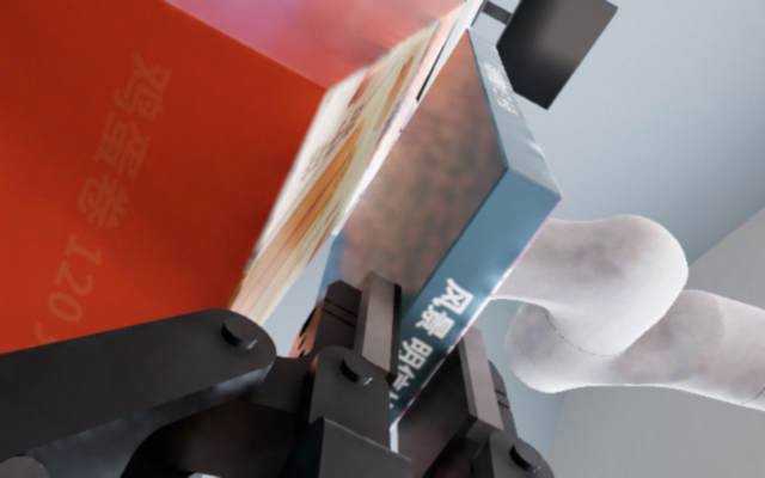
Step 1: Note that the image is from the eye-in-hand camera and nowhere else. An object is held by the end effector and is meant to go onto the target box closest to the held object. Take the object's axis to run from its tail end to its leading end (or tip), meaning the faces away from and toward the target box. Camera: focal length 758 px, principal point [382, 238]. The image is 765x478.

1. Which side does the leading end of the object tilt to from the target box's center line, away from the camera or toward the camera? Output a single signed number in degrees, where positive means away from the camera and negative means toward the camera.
-10
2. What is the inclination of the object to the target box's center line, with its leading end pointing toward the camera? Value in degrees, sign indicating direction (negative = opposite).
10
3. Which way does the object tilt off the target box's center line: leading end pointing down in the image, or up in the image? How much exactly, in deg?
up, 1°
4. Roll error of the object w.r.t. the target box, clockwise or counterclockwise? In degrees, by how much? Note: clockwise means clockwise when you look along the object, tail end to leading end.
clockwise, 1°
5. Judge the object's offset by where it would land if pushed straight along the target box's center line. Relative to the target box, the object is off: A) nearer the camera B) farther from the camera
A
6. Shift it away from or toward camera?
Away
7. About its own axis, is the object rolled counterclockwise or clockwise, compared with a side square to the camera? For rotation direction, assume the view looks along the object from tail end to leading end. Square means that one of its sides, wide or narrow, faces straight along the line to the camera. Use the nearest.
counterclockwise
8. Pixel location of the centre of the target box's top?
[365, 152]
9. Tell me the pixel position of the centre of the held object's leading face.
[383, 221]
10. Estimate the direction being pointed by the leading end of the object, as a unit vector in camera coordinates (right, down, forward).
[-0.86, -0.48, -0.17]
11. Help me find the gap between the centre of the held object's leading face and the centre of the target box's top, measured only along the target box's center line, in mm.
15.8 mm
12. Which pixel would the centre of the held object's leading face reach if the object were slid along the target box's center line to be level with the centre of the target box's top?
[334, 194]
